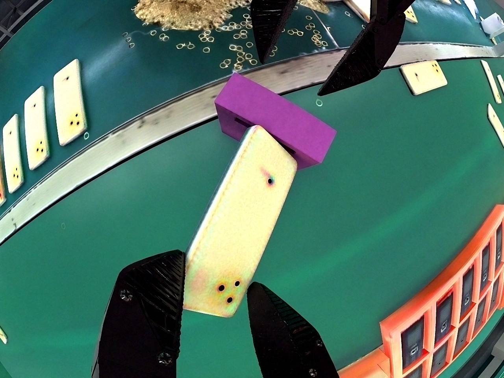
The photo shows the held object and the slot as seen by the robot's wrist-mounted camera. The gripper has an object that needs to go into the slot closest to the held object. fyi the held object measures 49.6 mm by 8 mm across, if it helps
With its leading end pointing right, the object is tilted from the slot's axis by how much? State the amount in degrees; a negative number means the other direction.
-4.4
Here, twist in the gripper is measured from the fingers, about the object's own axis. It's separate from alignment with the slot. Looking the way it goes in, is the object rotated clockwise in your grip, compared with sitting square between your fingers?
Yes
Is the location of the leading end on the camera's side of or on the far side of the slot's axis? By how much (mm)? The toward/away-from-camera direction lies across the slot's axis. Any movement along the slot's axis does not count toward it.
Can't tell exactly from this view: probably between 9 mm to the camera's side and 2 mm to the far side. I'd look again from closer, or from another side.
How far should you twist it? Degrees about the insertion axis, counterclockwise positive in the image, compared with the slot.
+31.5
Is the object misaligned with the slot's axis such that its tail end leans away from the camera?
No
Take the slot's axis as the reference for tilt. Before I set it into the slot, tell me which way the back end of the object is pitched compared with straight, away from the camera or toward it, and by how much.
Toward the camera by 14.6°
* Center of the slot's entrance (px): (264, 135)
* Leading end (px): (276, 144)
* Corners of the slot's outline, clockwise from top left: (234, 116), (296, 152), (293, 154), (234, 120)
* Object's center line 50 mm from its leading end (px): (248, 208)
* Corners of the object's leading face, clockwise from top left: (251, 125), (259, 122), (298, 162), (290, 162)
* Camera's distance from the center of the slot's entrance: 16.0 cm
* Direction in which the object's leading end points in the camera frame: [0.40, -0.87, 0.28]
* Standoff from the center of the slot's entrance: 3 mm
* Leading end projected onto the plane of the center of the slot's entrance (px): (278, 141)
